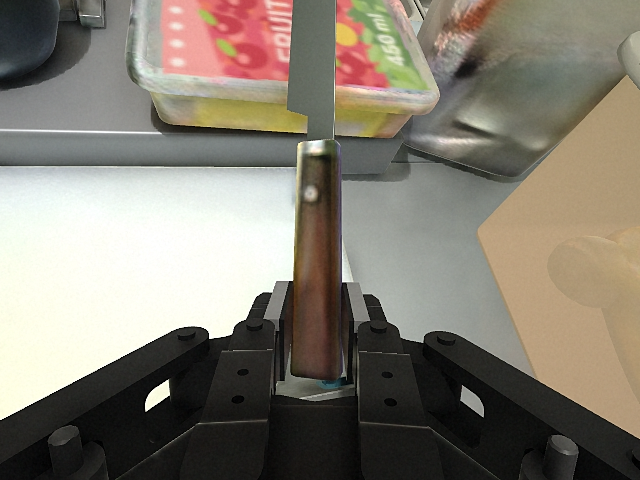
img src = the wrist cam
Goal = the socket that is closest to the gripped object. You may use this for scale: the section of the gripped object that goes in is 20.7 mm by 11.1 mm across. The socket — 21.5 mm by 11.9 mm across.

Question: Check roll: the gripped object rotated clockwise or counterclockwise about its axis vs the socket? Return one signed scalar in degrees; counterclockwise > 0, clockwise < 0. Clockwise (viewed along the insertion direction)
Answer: -36.9
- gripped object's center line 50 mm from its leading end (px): [318, 254]
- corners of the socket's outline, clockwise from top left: [320, 381], [367, 372], [379, 378], [329, 388]
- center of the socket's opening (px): [349, 379]

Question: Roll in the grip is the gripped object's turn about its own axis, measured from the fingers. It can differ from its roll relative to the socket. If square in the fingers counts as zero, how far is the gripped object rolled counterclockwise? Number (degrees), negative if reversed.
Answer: -19.4

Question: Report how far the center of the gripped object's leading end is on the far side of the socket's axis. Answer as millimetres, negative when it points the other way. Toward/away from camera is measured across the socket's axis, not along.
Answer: +0.2
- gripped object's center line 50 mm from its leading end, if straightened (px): [305, 255]
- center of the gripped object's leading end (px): [316, 377]
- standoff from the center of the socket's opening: 2.3 mm
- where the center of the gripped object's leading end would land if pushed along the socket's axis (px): [317, 382]
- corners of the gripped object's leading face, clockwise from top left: [289, 377], [298, 371], [343, 376], [336, 383]

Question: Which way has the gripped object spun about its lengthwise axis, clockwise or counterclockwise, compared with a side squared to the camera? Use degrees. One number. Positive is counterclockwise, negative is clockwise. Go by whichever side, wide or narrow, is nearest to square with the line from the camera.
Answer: -19.6
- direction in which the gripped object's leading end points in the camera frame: [-0.01, 1.00, -0.07]

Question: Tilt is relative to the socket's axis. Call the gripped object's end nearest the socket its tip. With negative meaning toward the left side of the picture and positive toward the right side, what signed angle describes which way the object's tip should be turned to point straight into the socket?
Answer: +6.3°

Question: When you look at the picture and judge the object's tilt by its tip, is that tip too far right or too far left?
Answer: The tip is too far left.

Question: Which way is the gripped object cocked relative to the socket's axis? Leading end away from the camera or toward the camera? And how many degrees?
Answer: away, 1.6°
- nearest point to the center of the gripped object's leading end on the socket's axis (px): [348, 374]
